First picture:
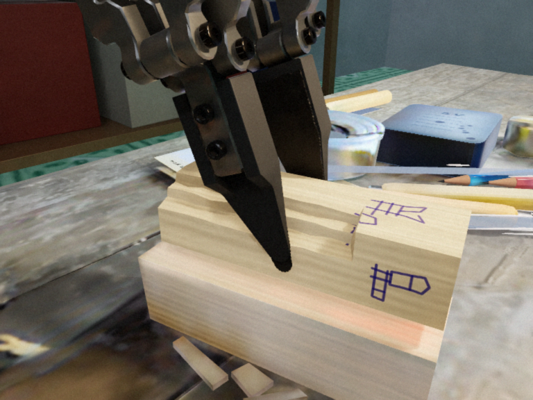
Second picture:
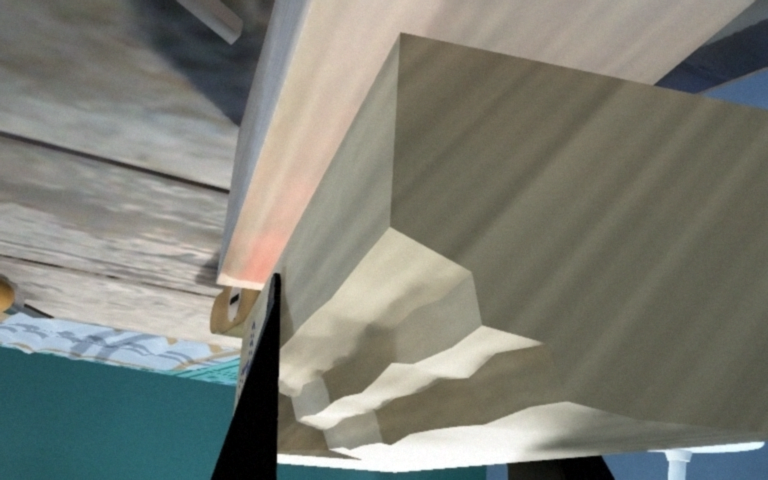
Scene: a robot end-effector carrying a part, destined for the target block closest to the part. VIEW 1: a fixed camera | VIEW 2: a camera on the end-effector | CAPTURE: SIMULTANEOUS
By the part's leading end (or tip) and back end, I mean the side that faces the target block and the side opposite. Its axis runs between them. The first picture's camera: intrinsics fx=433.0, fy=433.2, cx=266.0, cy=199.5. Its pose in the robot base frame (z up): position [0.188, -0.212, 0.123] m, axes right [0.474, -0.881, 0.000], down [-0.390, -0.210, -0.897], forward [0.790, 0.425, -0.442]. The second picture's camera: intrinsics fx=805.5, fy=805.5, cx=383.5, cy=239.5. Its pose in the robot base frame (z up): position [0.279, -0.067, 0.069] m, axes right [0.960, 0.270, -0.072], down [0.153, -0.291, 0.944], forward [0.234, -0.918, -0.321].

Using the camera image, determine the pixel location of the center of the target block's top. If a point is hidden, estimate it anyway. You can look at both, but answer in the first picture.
(284, 275)

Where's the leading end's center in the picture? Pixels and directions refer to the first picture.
(300, 256)

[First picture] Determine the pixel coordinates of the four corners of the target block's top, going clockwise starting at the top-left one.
(136, 257), (189, 220), (453, 296), (438, 363)

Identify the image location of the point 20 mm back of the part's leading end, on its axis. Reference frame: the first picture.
(302, 206)

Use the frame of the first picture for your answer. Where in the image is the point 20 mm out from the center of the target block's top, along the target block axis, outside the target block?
(285, 226)

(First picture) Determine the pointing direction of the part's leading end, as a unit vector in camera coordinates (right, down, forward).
[-0.01, 0.90, 0.44]

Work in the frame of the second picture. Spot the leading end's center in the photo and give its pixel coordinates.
(401, 260)

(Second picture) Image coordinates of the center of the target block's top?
(377, 198)

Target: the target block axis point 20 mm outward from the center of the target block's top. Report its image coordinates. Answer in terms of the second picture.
(365, 357)

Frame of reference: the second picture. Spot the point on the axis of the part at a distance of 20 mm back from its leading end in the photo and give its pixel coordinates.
(392, 418)

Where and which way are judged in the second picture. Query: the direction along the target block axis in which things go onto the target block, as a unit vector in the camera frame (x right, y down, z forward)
[0.07, -0.94, 0.32]

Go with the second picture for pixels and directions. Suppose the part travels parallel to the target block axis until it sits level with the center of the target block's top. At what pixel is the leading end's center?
(405, 214)

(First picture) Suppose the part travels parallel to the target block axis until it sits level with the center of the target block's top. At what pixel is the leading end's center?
(299, 271)

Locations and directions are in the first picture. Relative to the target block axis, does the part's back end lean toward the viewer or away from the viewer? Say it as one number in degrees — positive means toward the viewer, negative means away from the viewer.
-0.4

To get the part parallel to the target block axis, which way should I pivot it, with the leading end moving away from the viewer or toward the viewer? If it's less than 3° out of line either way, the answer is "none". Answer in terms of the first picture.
none

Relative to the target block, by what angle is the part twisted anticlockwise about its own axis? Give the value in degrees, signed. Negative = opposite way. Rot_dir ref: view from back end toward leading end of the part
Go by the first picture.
0.4

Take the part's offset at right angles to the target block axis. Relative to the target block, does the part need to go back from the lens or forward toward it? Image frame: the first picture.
Forward toward the lens, 3 mm.

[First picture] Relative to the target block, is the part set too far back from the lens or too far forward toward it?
Too far back from the lens, 3 mm.

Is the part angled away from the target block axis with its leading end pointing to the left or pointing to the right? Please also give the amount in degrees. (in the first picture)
left, 0.4°
